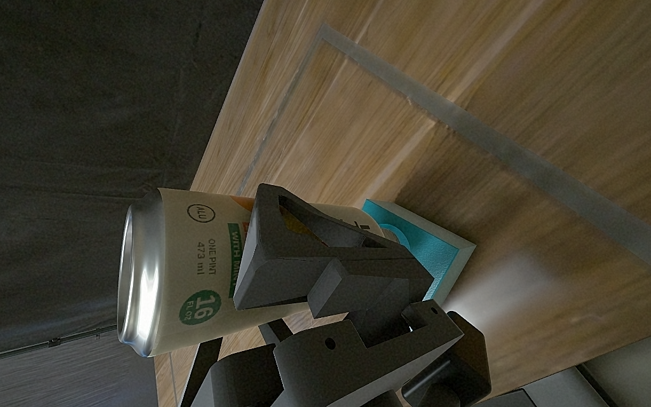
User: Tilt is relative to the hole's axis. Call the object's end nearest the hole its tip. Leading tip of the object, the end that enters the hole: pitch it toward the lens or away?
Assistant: Away
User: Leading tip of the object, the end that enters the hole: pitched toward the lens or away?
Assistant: Toward the lens
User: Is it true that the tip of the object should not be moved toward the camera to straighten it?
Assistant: Yes
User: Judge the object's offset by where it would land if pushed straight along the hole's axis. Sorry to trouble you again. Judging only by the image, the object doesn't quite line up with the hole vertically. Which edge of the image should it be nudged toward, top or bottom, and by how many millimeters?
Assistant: Bottom, 4 mm
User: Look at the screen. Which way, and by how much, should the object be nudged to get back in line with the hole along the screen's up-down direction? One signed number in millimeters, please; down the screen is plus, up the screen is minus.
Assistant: +4 mm
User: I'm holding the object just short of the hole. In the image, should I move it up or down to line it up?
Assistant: down
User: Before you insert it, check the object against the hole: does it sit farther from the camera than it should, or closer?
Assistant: Closer
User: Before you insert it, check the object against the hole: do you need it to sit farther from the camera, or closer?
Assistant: Farther
